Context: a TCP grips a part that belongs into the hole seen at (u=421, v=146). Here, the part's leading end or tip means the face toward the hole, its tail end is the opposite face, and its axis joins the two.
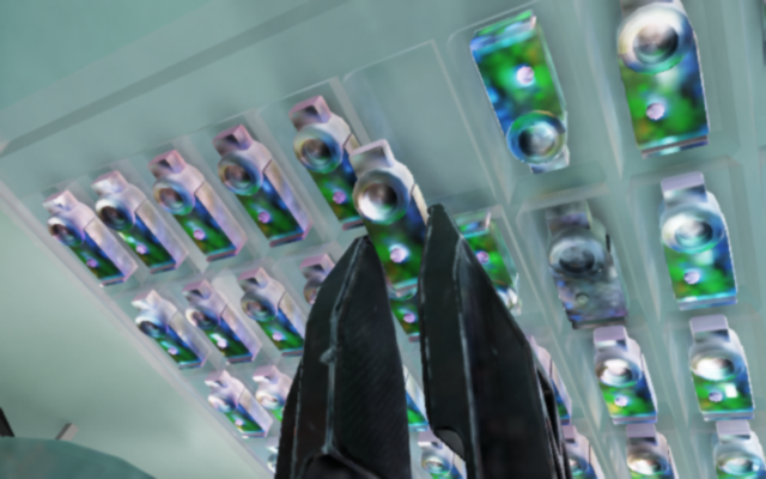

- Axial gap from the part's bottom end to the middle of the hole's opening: 8.9 mm
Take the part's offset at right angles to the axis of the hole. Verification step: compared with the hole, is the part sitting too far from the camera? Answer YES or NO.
YES
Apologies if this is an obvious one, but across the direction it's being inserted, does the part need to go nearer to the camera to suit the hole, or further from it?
nearer
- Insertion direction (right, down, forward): [0.25, -0.62, 0.74]
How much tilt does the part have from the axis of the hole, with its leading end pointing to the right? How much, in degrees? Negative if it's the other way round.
0.0
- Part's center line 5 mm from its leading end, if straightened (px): [393, 224]
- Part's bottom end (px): [398, 211]
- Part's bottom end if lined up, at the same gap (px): [413, 167]
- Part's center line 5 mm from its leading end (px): [395, 219]
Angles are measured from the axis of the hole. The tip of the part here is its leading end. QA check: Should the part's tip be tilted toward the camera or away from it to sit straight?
The tip should be tilted 15.2° toward the camera.
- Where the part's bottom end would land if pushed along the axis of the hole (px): [407, 188]
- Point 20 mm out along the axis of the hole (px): [400, 198]
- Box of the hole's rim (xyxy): [337, 42, 499, 227]
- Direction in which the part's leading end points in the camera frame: [0.17, -0.42, 0.89]
